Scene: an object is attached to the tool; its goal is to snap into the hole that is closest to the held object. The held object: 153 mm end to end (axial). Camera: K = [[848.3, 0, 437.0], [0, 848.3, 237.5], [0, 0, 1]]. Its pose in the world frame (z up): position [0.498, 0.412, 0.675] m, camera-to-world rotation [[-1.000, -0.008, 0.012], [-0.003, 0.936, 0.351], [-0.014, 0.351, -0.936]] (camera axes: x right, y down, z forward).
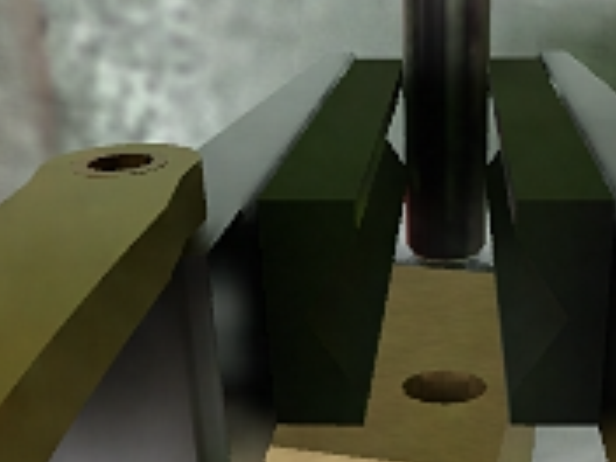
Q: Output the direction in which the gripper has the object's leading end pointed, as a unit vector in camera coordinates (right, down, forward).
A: [0.00, 0.91, 0.41]

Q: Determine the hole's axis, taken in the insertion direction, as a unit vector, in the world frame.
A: [0.00, 1.00, 0.00]

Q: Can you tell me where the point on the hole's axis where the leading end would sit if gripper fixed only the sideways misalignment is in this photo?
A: (445, 248)

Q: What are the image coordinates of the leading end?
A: (446, 252)

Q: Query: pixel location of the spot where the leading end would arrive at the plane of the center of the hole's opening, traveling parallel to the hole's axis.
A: (445, 391)

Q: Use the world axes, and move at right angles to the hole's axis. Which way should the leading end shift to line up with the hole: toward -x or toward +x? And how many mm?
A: 0.1 mm +x

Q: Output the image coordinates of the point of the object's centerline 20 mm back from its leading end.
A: (446, 131)

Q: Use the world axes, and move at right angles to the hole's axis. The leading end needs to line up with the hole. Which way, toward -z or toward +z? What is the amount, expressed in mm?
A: 1.5 mm -z

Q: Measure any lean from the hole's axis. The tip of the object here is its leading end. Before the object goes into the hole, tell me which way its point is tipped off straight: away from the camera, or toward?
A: Away

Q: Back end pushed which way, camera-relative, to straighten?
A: Away from the camera.

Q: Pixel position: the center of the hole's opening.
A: (444, 386)

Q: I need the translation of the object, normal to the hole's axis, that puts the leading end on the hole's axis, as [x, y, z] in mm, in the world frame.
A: [0.1, 0.0, -1.5]

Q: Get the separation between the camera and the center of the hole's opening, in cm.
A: 14.7 cm
